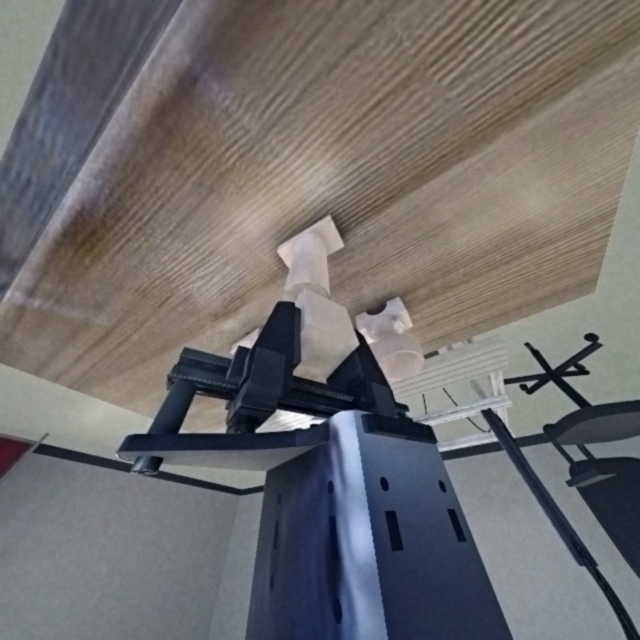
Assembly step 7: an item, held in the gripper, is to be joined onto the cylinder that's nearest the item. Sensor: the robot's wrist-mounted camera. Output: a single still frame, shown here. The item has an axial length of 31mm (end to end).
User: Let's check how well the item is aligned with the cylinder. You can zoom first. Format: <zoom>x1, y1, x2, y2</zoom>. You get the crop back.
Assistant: <zoom>240, 250, 380, 390</zoom>
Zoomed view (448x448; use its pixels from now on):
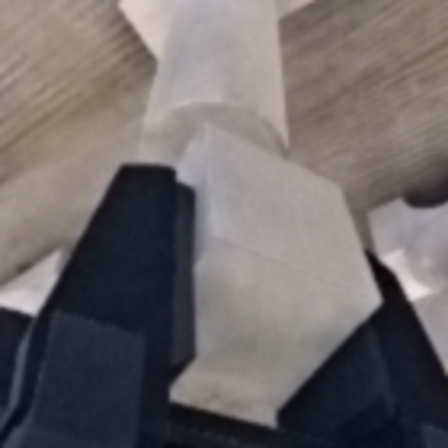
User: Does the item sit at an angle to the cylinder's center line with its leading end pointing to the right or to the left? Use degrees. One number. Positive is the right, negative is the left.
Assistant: -5
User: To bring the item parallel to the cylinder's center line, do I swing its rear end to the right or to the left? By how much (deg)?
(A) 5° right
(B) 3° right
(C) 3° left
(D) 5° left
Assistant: D
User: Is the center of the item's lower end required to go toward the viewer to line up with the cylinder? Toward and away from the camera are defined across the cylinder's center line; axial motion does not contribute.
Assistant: yes
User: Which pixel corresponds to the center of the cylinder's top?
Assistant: (213, 167)
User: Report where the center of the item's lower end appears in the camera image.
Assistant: (233, 212)
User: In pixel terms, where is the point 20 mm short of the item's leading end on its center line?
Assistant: (243, 285)
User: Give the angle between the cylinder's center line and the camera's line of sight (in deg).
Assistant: 35
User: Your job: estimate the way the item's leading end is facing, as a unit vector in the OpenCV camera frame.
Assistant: [-0.11, -0.62, 0.78]
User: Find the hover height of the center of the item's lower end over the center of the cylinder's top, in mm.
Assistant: 9
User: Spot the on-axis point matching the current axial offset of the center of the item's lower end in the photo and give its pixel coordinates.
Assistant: (211, 193)
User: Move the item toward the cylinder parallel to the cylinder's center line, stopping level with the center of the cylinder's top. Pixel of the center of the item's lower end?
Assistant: (234, 185)
